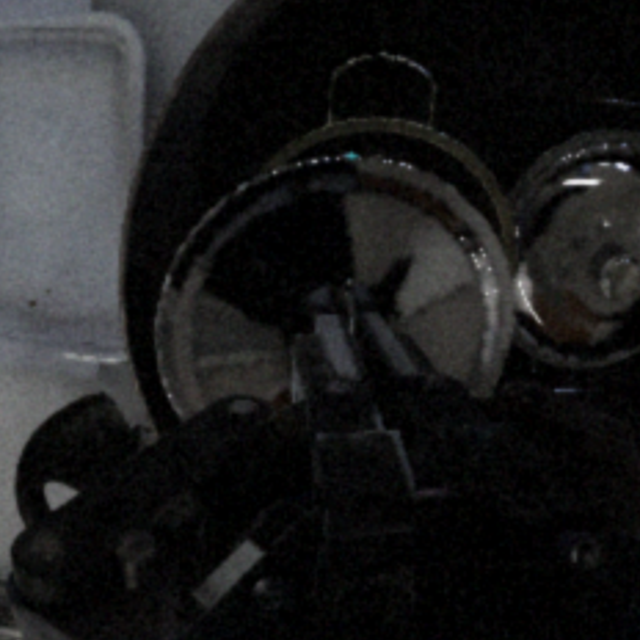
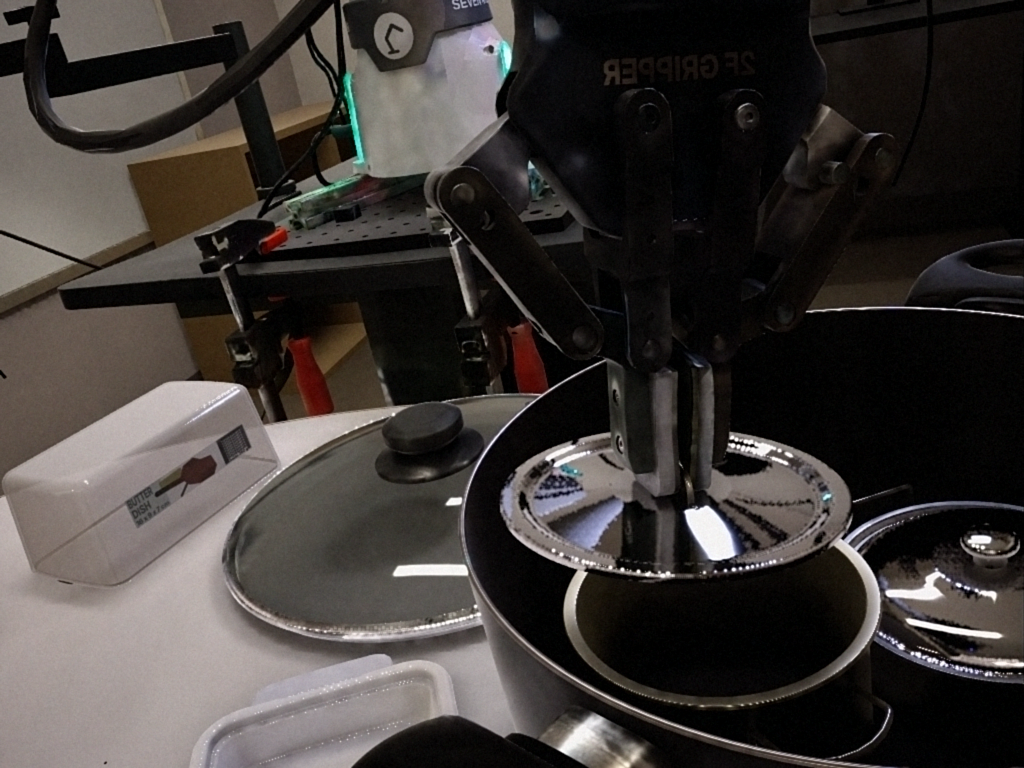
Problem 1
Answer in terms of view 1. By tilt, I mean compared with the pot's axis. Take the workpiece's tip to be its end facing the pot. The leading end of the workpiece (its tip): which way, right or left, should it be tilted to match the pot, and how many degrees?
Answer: Right, 9°
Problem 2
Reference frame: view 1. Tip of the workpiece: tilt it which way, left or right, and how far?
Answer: 9° to the right
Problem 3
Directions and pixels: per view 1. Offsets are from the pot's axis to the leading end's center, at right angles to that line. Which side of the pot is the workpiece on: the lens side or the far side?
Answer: the far side
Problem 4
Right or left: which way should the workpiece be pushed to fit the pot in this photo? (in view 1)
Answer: It should be pushed to the right.
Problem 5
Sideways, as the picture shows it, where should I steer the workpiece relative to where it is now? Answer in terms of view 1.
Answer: Further right
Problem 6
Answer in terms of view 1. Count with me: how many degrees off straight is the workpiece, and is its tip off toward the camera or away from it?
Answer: 2 degrees, away from the camera.
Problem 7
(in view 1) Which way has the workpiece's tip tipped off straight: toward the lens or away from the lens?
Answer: Away from the lens, by 2°.
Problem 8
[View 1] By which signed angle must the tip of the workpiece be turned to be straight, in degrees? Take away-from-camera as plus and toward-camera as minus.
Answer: -2°
